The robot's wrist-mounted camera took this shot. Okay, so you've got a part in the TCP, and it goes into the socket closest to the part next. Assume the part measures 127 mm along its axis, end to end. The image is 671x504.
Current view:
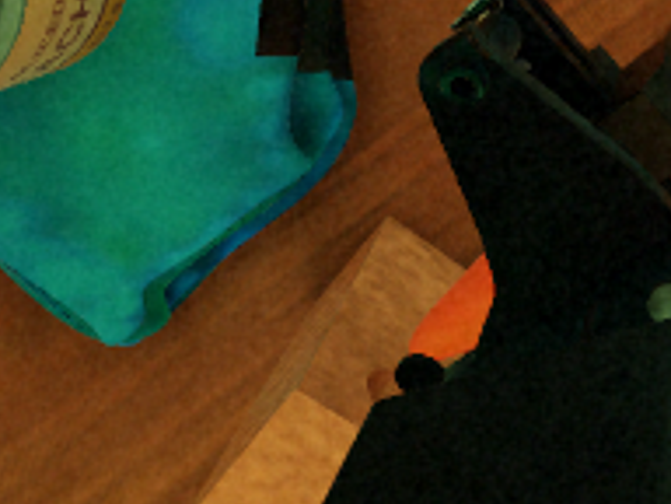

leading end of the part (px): [413, 354]
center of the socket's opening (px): [406, 402]
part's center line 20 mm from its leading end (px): [486, 302]
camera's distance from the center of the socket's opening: 19.3 cm
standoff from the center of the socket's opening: 8.0 mm
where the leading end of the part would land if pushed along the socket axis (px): [390, 382]
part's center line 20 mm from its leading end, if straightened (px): [473, 283]
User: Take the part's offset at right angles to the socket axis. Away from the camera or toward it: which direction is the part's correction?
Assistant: Toward the camera.
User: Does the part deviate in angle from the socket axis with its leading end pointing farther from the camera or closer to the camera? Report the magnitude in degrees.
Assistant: farther, 6°
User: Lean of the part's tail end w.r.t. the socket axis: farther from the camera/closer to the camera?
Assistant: closer
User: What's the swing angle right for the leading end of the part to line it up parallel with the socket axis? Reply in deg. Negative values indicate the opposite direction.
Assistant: 13
